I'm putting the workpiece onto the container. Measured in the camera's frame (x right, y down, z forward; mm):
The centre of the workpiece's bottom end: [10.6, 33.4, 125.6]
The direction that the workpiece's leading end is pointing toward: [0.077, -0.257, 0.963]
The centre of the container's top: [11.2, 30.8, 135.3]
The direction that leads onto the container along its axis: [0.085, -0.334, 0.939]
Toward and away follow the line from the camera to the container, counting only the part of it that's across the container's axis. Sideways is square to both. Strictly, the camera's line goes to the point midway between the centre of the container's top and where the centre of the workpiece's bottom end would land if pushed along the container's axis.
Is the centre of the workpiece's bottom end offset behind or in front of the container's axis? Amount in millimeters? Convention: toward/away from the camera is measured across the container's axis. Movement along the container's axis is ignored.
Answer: 1 mm in front
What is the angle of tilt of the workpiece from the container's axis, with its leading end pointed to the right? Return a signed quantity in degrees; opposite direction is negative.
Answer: -1
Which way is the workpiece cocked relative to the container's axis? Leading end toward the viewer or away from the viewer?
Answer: Away
